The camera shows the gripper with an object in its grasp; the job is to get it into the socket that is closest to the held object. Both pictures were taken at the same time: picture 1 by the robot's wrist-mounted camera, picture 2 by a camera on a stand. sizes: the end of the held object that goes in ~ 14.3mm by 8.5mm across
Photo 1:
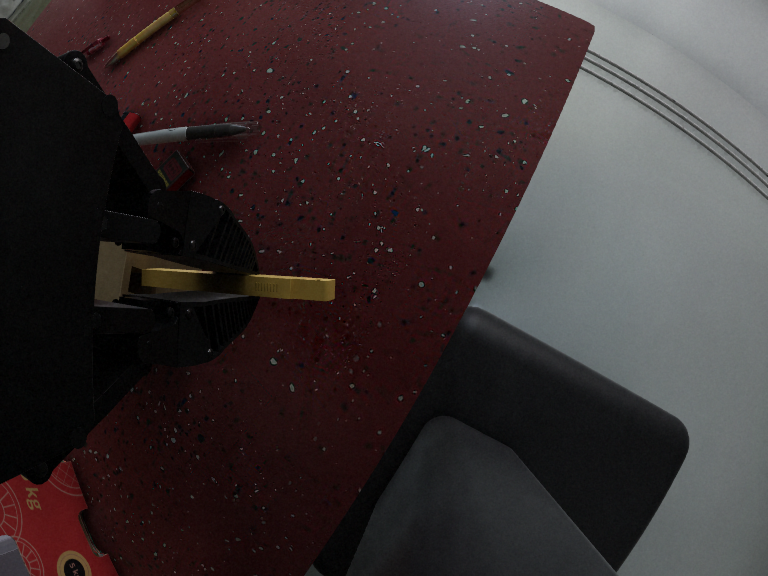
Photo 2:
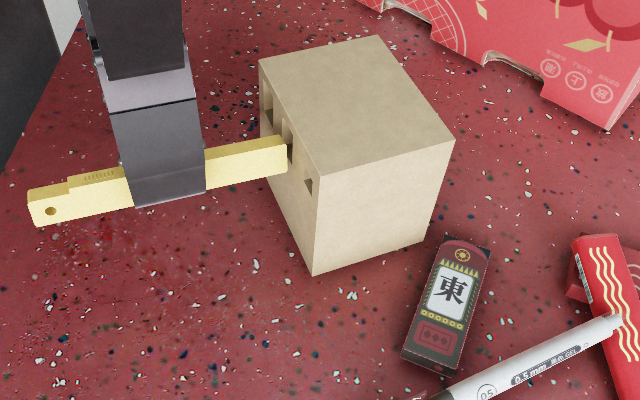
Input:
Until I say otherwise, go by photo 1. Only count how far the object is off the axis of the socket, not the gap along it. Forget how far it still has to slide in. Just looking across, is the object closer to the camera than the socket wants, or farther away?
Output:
farther away
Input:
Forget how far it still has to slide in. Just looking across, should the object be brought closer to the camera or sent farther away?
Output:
closer
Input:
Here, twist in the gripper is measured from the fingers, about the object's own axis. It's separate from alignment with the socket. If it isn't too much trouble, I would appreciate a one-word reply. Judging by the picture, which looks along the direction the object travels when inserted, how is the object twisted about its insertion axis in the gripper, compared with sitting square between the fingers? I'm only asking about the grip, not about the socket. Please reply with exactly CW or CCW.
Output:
CCW
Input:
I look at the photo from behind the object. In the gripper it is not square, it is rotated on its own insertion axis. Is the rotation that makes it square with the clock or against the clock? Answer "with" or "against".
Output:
with
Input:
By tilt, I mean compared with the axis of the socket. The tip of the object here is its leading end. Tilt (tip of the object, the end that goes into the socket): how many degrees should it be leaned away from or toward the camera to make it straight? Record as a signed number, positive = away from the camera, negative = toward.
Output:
-2°
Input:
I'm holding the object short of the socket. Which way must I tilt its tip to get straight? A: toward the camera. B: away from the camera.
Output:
A
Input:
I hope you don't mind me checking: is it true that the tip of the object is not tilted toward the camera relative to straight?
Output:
Yes
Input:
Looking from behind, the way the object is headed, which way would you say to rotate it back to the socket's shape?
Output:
Clockwise.
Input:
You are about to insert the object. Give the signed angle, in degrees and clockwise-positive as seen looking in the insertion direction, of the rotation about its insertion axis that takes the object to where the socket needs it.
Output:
+14°
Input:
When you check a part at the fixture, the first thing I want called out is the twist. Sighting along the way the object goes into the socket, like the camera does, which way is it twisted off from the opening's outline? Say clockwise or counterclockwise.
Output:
counterclockwise
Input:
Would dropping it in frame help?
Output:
Yes
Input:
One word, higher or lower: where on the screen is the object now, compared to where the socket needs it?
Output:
higher
